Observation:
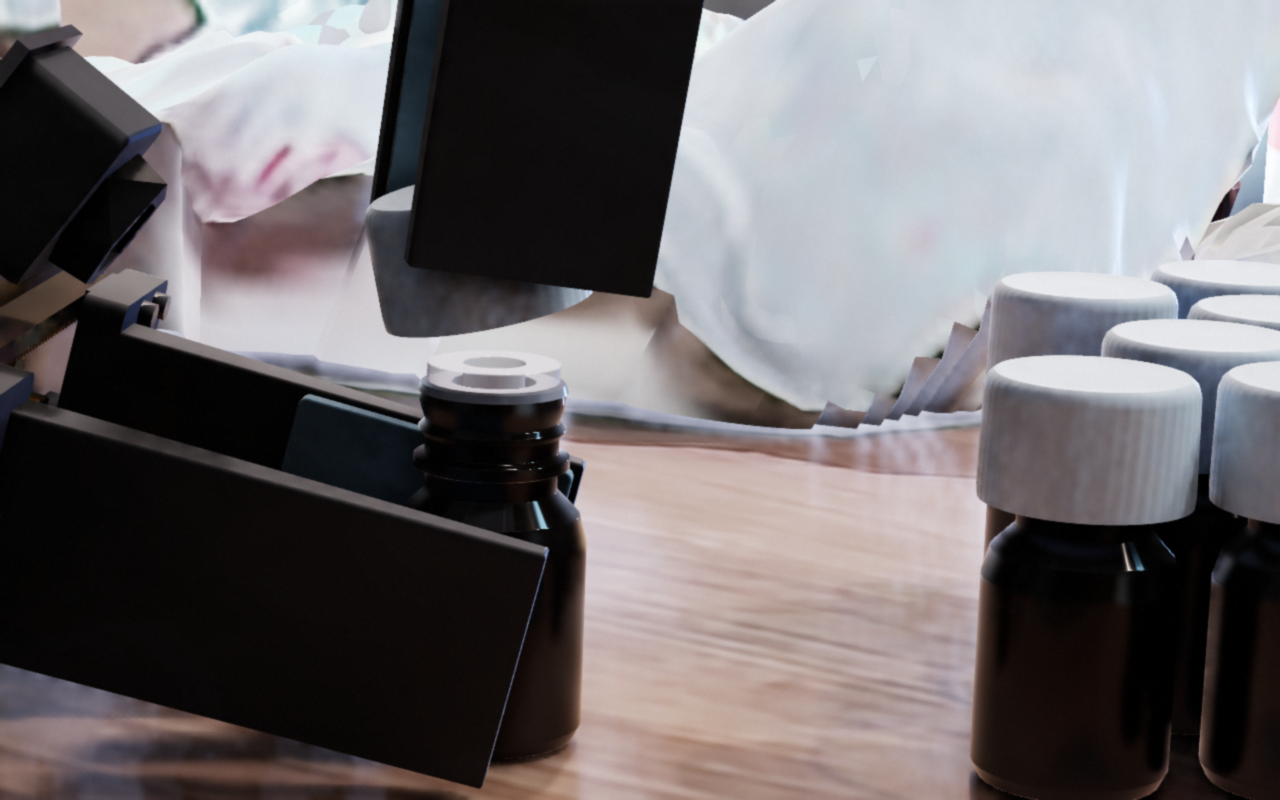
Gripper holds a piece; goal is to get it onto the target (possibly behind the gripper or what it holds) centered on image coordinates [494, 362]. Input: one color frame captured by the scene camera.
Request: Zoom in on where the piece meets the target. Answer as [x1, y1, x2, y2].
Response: [350, 180, 640, 470]
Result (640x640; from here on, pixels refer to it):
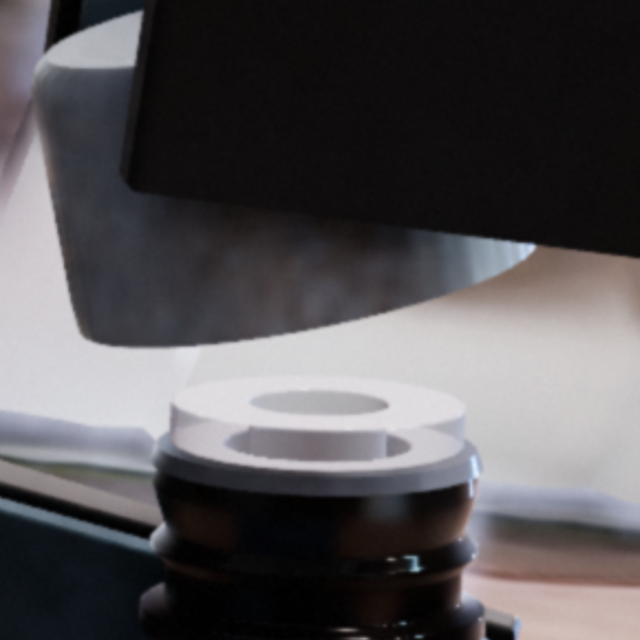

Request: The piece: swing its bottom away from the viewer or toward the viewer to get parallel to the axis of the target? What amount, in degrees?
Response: toward, 1°

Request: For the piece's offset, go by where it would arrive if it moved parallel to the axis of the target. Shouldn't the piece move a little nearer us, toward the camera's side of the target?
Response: Yes

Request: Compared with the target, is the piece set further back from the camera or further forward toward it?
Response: Further back

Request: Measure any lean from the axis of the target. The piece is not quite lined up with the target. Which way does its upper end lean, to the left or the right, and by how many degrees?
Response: To the left, 13°

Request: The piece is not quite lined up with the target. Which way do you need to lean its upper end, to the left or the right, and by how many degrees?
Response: To the right, 13°
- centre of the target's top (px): (318, 402)
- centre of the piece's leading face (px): (308, 284)
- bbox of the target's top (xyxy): [170, 375, 466, 430]
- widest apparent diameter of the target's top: 296 px
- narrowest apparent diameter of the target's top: 54 px
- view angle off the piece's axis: 79°
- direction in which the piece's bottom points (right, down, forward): [0.18, 0.96, 0.22]
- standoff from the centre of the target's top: 6 mm
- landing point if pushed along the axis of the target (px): (305, 386)
